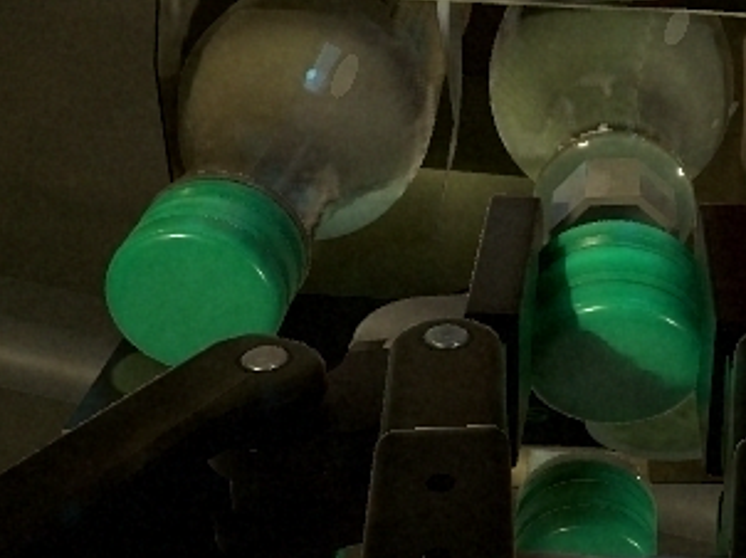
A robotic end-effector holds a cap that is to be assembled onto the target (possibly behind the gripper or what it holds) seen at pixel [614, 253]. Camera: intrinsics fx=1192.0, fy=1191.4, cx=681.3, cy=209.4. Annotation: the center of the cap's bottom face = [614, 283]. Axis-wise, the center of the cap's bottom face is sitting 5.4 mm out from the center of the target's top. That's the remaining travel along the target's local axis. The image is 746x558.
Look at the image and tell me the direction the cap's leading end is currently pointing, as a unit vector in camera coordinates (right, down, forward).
[-0.04, -0.67, 0.74]
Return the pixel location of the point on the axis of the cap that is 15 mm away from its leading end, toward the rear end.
[614, 362]
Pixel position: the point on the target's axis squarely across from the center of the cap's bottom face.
[614, 271]
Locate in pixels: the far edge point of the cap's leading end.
[614, 342]
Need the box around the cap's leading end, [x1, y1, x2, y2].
[526, 219, 702, 341]
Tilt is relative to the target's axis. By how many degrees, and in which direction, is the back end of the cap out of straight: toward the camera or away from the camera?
15°, away from the camera
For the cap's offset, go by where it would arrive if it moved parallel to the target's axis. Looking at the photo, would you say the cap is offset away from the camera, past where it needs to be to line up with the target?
Yes
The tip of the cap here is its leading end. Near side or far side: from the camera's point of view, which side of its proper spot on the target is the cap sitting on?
Far side
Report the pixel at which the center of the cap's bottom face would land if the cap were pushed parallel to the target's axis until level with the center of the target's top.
[615, 265]
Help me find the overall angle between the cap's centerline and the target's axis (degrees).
15°
